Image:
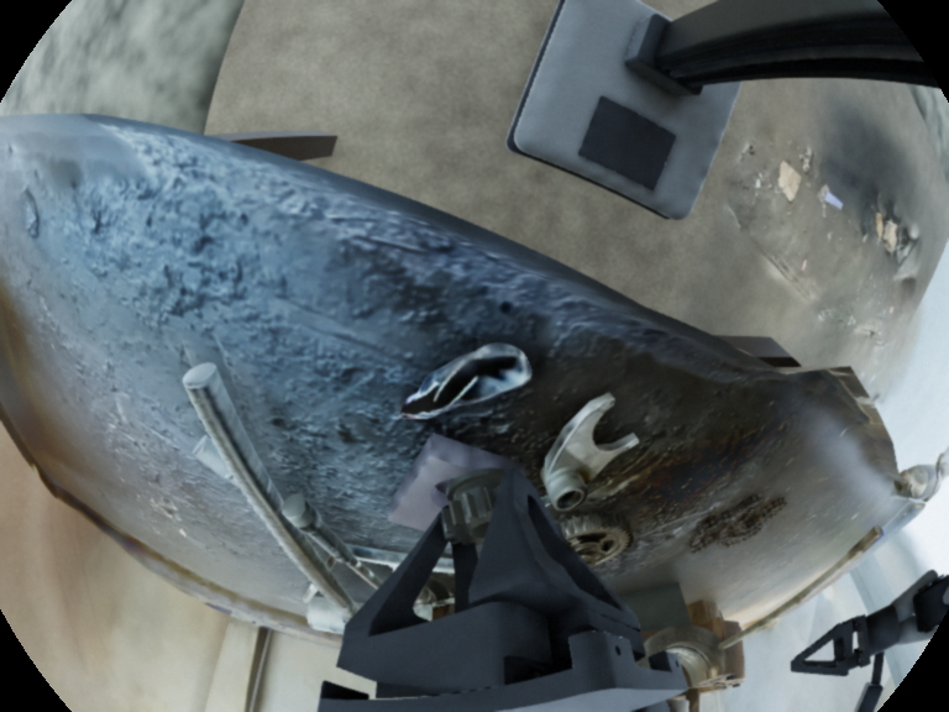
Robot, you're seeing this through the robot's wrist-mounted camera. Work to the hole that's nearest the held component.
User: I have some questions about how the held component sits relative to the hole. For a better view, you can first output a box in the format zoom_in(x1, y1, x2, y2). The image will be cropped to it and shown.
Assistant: zoom_in(390, 380, 600, 590)
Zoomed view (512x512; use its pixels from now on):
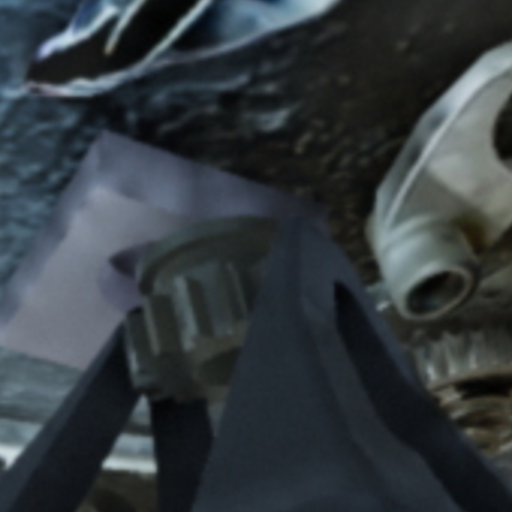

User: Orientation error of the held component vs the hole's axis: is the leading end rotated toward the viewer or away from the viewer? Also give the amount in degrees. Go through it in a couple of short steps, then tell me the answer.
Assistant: Leading end at (215,259)
10 mm back along its center line: (228,305)
If it were straight, that would be at (216,303)
The difference has a component of 4.5 px away from the viewer
At about 3.11 px/mm, that's 4.5 / 3.11 = 1.4 mm
Its rear end leans asin(1.4 / 10) = 8° that way, so its leading end points toward the viewer
Answer: toward, 8°

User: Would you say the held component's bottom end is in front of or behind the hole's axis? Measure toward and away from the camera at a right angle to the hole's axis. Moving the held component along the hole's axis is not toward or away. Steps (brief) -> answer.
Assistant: Leading end at (215,259), hole at (170,285)
Gap along the axis ≈ 9.9 mm
Pushed straight in, it lands at (215,219)
Its miss has a component of 66.6 px toward the viewer
Scale that way ≈ 2.99 px/mm
Offset = 66.6 / 2.99 = 22.3 mm
Answer: in front

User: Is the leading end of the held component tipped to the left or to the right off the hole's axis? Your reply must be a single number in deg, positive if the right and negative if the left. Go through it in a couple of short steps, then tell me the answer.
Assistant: Leading end at (215,259)
10 mm back along its center line: (228,305)
If it were straight, that would be at (216,303)
The difference has a component of 12.1 px to the right
At about 5.62 px/mm, that's 12.1 / 5.62 = 2.2 mm
Its rear end leans asin(2.2 / 10) = 13° that way, so its leading end points to the left
Answer: -13
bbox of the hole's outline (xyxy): [97, 240, 244, 324]
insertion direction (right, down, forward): [0.00, -0.54, 0.84]
